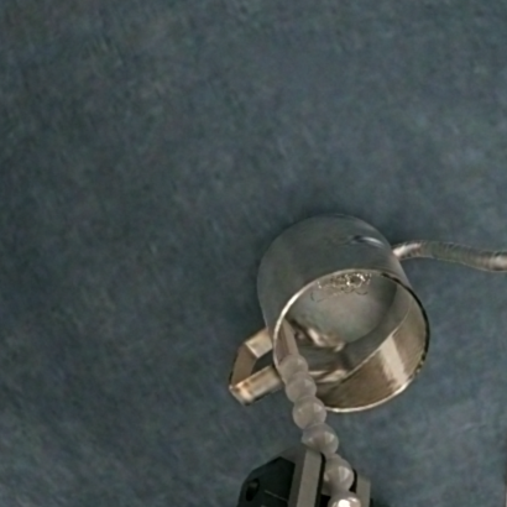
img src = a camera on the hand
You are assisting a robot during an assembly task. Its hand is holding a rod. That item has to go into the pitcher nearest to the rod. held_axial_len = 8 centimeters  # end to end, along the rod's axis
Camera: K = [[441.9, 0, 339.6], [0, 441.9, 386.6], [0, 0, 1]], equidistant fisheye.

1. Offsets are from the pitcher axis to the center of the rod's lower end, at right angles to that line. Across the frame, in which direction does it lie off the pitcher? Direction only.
left
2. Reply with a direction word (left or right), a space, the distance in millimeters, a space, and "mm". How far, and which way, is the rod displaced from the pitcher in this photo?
left 24.9 mm
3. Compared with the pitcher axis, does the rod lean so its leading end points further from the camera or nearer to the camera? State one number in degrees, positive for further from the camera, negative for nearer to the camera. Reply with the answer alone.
1
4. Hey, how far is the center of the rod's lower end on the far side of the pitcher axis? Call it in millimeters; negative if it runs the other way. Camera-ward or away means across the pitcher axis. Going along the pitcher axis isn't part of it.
1.6
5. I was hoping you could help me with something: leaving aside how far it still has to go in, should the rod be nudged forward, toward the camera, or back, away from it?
forward
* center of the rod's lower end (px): (293, 365)
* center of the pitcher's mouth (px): (353, 345)
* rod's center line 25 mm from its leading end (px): (304, 398)
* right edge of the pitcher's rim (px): (426, 328)
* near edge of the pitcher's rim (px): (338, 274)
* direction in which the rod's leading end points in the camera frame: [-0.25, -0.49, 0.83]
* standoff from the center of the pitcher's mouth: 1.0 mm
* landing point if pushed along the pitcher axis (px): (292, 364)
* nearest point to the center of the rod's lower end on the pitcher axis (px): (353, 346)
